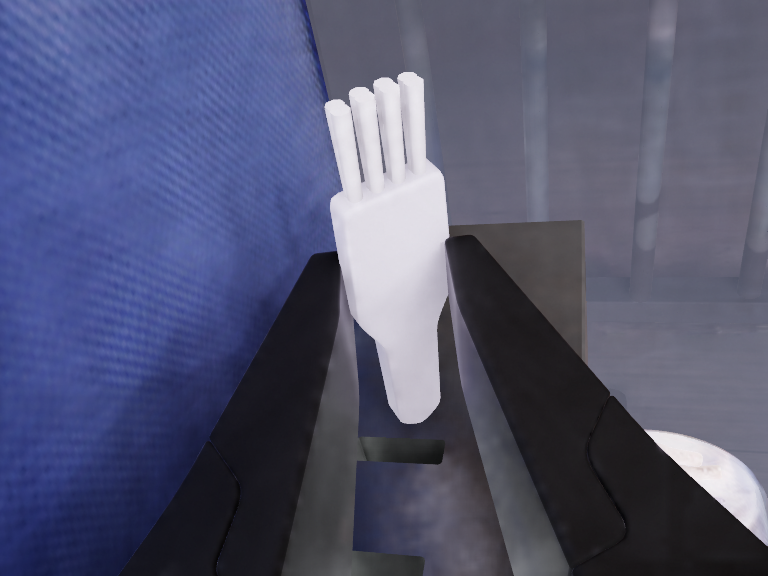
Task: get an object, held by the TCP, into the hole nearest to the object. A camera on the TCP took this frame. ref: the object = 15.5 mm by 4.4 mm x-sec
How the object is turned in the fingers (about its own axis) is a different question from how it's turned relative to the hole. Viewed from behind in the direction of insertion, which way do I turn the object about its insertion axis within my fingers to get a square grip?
Clockwise
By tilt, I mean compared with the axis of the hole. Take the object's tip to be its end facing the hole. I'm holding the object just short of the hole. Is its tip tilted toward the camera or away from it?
Away from the camera.
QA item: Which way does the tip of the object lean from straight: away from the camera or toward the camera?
The tip leans 7° away from the camera.
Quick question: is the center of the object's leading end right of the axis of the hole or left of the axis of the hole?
Right
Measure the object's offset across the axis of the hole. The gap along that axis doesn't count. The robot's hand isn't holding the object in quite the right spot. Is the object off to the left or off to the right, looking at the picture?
It's off to the right.
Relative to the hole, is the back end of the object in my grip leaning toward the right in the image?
Yes
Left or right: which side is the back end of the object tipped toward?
Right
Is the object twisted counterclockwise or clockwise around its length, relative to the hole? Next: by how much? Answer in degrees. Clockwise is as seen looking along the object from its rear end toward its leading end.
40 degrees counterclockwise
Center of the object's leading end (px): (416, 414)
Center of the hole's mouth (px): (398, 450)
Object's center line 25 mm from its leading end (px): (403, 316)
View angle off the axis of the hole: 40 degrees
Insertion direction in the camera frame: [0.19, 0.76, 0.62]
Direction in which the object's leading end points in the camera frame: [0.11, 0.70, 0.71]
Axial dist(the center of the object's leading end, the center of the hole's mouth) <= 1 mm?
No
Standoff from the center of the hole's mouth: 8.9 mm
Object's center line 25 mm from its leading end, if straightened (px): (389, 304)
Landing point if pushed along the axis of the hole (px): (424, 446)
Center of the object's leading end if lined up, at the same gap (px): (389, 417)
